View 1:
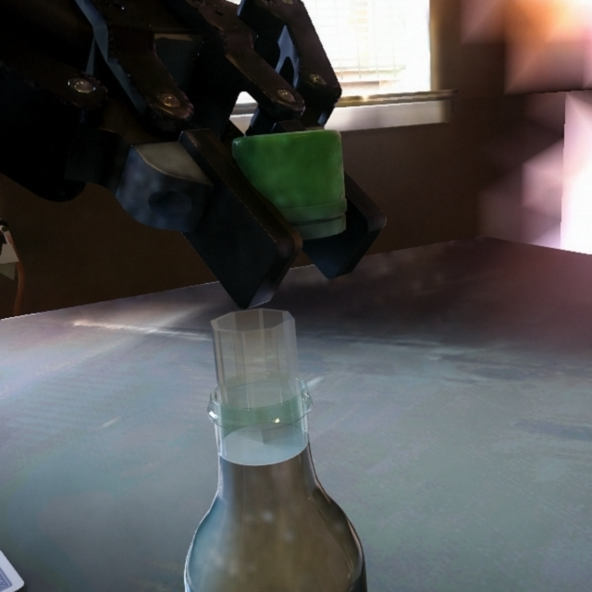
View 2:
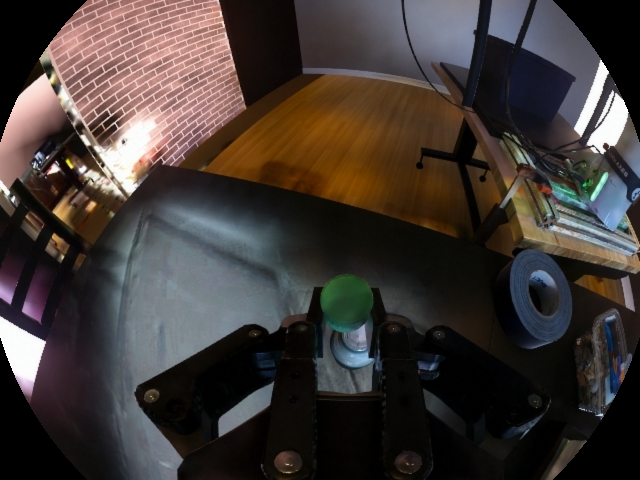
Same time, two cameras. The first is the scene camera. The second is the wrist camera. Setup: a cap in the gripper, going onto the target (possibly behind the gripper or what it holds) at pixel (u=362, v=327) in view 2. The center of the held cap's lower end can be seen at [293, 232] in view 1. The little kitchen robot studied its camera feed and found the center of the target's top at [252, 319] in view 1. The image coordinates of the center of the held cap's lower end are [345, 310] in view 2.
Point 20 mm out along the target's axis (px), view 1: [244, 237]
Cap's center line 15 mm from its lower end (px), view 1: [288, 168]
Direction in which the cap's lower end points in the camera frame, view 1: [0.08, 0.96, 0.26]
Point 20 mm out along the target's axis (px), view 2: [365, 320]
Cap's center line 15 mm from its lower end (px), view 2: [346, 302]
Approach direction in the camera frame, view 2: [0.09, 0.55, 0.83]
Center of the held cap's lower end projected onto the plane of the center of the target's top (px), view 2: [345, 319]
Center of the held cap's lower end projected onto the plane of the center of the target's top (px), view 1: [299, 312]
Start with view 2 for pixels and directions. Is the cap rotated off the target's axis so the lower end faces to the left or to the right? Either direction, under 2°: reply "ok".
ok
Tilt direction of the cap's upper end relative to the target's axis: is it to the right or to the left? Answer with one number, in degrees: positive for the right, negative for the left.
0
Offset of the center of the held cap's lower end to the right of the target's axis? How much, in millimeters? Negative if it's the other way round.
-10
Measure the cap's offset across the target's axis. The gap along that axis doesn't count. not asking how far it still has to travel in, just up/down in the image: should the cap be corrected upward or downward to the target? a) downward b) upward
a
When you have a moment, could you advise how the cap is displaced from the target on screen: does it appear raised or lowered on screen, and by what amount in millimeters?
Raised, 6 mm
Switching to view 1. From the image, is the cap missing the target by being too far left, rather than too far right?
No
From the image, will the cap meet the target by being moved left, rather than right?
Yes
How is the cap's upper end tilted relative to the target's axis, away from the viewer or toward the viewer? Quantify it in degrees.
0°
